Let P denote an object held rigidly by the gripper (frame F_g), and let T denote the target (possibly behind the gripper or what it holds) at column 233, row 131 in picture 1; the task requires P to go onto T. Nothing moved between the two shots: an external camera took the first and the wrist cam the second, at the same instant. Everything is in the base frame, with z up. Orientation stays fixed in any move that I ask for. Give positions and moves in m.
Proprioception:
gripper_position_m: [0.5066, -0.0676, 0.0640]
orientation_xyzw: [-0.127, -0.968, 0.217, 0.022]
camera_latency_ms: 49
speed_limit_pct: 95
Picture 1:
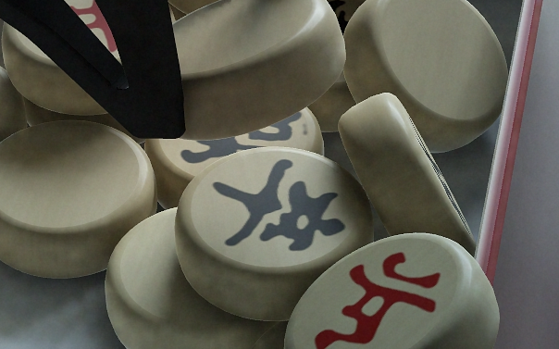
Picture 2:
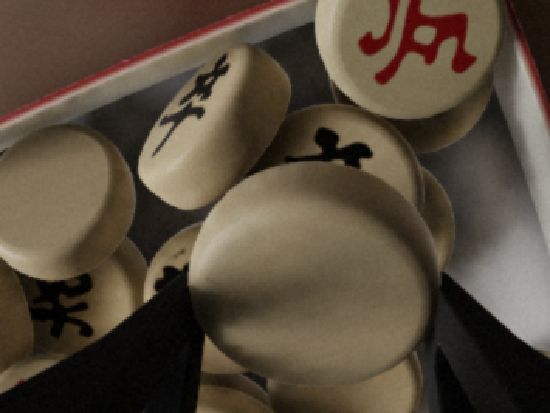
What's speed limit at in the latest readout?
95%
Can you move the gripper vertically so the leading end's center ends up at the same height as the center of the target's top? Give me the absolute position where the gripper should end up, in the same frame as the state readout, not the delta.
[0.5066, -0.0676, 0.0194]
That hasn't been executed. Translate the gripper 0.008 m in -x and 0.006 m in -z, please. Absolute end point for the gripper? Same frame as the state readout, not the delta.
[0.4986, -0.0676, 0.0580]
